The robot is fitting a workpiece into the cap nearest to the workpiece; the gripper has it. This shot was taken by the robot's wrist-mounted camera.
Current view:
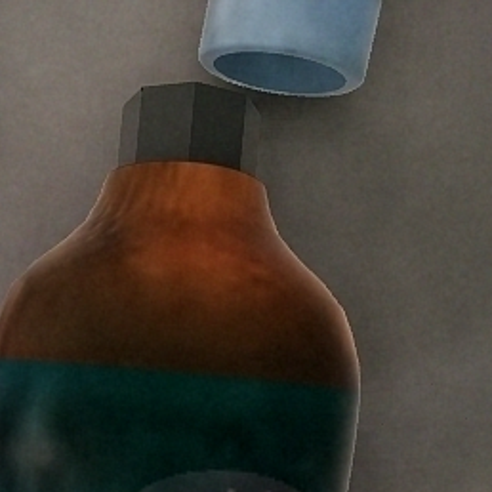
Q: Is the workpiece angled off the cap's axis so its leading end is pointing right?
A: no
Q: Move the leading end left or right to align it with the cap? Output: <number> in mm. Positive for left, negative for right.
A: -13.8
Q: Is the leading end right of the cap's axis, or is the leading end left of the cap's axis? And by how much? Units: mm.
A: left, 13.8 mm
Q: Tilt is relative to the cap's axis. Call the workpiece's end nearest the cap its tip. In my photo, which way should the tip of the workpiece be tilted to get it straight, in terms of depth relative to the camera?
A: Toward the camera
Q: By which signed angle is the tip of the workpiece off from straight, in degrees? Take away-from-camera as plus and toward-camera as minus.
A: +10°
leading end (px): (191, 110)
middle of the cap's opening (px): (278, 74)
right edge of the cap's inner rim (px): (345, 85)
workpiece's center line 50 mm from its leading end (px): (166, 391)
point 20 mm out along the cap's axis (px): (255, 186)
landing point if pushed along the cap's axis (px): (202, 55)
